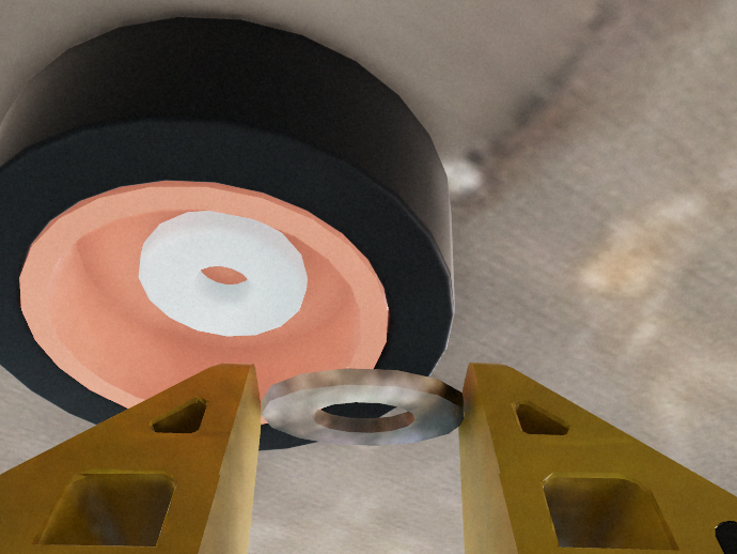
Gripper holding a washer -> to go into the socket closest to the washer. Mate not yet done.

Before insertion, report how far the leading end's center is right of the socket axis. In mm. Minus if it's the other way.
22
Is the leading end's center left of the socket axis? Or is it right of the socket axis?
Right
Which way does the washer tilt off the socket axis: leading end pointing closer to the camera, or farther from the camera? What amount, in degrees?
Closer, 15°
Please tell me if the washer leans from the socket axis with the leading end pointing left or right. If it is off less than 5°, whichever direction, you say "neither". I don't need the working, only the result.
neither
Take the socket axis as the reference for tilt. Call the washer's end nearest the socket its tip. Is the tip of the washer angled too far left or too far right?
Too far left
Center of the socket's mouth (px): [208, 326]
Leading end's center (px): [364, 403]
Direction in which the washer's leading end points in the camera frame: [0.02, -0.91, 0.42]
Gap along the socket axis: 12 mm
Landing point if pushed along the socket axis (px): [367, 331]
